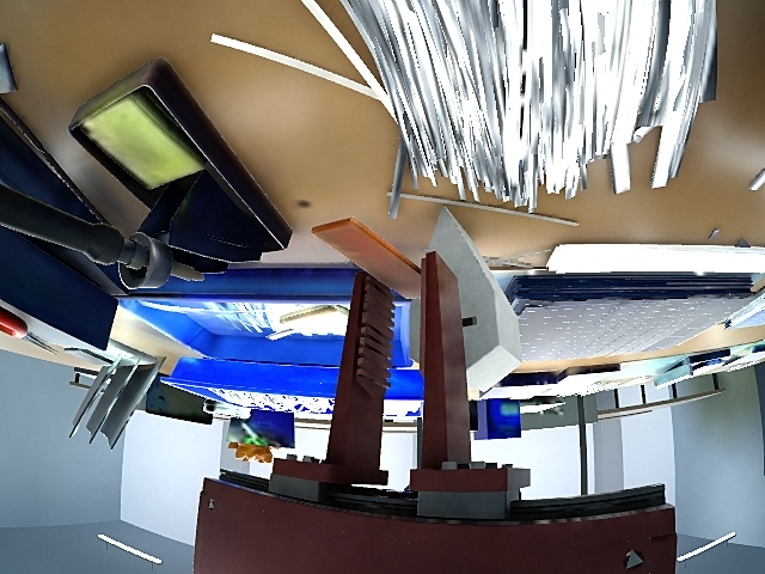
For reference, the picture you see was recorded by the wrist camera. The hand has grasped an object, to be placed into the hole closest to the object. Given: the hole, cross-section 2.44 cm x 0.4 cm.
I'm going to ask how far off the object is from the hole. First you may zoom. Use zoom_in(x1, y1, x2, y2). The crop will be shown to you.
zoom_in(290, 130, 550, 390)
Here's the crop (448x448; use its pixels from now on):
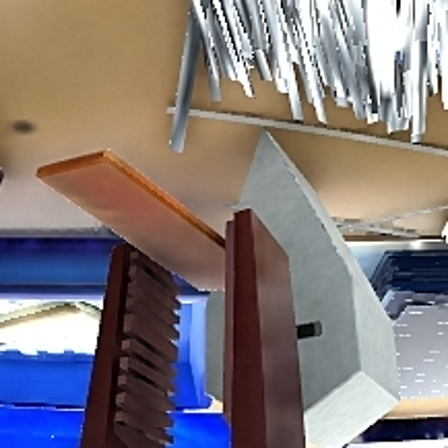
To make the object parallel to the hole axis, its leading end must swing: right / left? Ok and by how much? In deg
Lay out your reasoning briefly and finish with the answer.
Leading end at [238, 284]
50 mm back along its center line: [118, 198]
If it were straight, that would be at [120, 197]
The difference has a component of 1.4 px left
At about 4.38 px/mm, that's 1.4 / 4.38 = 0.3 mm
Its tail end leans asin(0.3 / 50) = 0° that way
=> 0°
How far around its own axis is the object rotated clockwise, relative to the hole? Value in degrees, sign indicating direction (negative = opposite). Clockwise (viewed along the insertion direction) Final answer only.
+9
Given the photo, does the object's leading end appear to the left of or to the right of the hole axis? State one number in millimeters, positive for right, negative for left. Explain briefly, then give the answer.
Leading end at [238, 284], hole at [276, 336]
Gap along the axis ≈ 32.2 mm
Pushed straight in, it lands at [287, 321]
Its miss has a component of 11.8 px right
Scale that way ≈ 3.14 px/mm
Offset = 11.8 / 3.14 = 3.8 mm
=> +3.8
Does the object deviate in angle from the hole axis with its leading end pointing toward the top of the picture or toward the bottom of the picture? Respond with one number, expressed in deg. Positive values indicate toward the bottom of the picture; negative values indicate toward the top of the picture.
0
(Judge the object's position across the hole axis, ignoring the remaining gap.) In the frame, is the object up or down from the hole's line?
It's up from the line in the frame.
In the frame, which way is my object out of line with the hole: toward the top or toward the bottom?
top
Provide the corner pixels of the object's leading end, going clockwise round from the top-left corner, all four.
[200, 282], [279, 277], [278, 287], [199, 291]
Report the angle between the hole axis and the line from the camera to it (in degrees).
29
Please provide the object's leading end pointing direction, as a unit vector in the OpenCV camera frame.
[0.56, 0.35, 0.75]
